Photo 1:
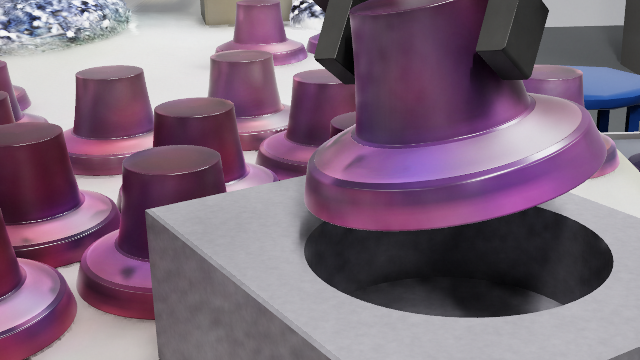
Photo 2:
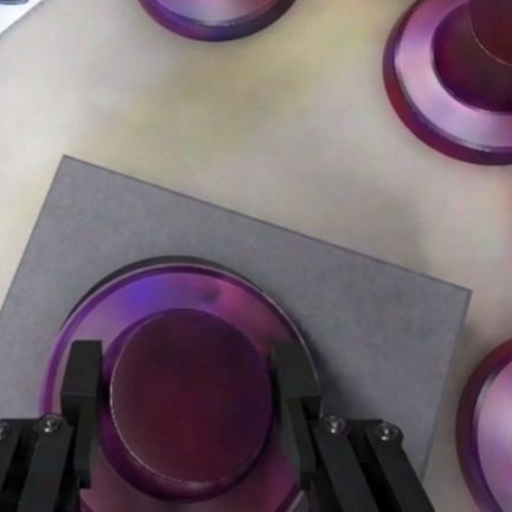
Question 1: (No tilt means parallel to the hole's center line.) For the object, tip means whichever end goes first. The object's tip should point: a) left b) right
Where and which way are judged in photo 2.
b
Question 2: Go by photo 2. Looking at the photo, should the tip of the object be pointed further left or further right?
It should be pointed further right.
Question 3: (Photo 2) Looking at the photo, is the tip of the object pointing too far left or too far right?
It's pointing too far left.
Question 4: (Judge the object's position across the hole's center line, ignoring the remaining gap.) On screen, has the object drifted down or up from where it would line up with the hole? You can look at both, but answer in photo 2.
Down
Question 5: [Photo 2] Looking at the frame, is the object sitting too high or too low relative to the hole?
Too low
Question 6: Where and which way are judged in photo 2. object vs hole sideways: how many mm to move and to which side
4.1 mm, left
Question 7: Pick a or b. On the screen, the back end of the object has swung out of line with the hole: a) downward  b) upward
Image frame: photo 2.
b
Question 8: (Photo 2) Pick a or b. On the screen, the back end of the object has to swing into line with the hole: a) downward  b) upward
a
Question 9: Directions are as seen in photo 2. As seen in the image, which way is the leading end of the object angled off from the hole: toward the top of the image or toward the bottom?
bottom
